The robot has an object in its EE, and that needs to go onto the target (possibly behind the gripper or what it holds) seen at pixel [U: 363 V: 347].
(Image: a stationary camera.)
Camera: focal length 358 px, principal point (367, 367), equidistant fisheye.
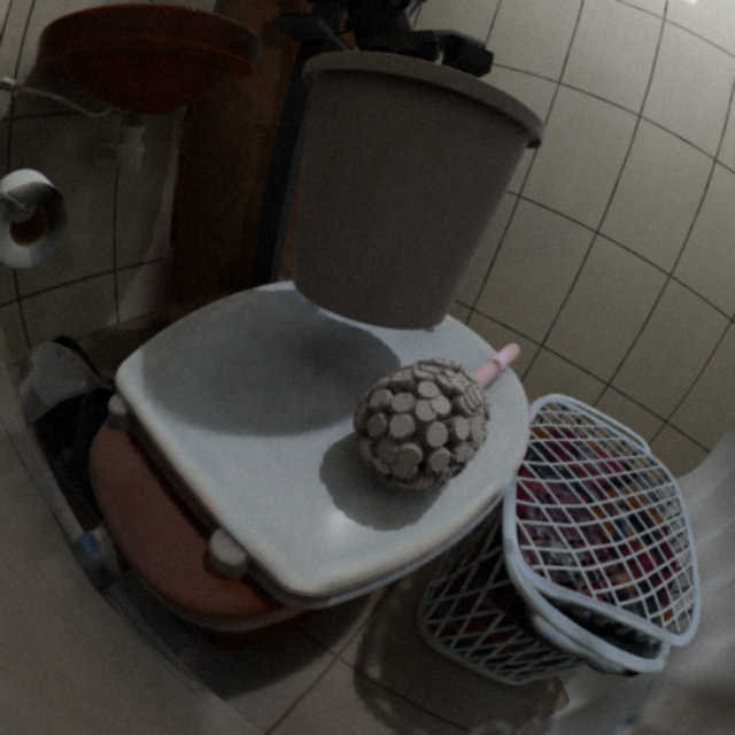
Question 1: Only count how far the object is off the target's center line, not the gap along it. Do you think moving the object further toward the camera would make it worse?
Yes

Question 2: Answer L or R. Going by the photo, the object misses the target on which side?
L

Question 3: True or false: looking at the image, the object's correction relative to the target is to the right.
True
